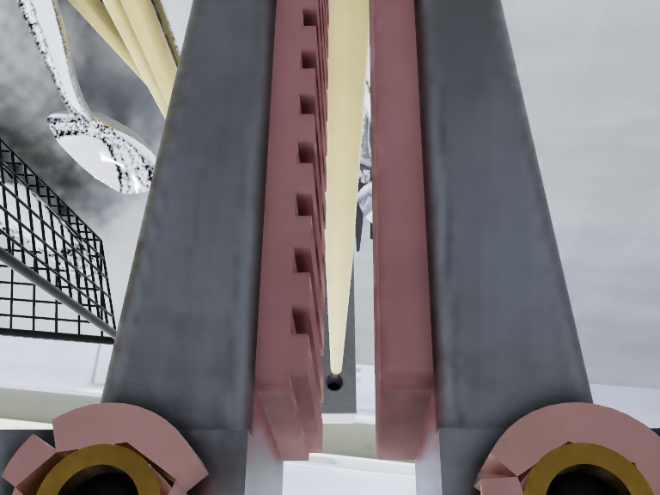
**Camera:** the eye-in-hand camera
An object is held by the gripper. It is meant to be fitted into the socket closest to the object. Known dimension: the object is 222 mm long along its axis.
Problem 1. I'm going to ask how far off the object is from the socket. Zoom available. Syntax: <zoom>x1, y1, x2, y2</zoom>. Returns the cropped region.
<zoom>270, 320, 370, 420</zoom>
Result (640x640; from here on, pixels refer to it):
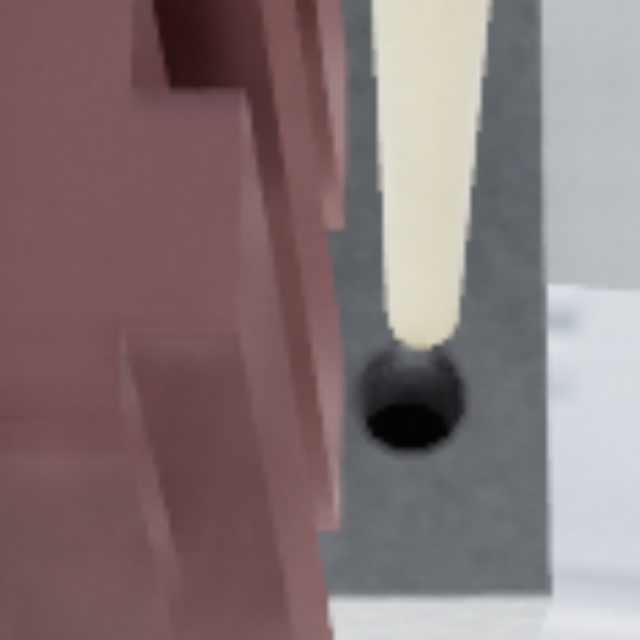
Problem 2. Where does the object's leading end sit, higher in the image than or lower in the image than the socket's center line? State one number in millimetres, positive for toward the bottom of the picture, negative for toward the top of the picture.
-2.4
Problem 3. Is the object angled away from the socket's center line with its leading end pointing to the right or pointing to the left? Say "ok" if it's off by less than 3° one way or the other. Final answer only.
ok
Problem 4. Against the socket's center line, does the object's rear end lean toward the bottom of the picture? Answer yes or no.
No
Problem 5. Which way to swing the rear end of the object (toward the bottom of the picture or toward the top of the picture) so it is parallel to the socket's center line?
Down
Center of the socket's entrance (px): (410, 397)
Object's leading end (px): (422, 316)
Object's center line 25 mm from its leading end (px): (424, 206)
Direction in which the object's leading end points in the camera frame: [0.00, 0.37, 0.93]
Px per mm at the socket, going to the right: 17.2
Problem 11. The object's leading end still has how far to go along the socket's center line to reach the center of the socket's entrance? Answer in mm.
Hard to tell when looking along the axis: about 0 to 27 mm. A look from the side would settle it.
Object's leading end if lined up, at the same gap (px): (413, 359)
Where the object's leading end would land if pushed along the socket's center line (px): (419, 356)
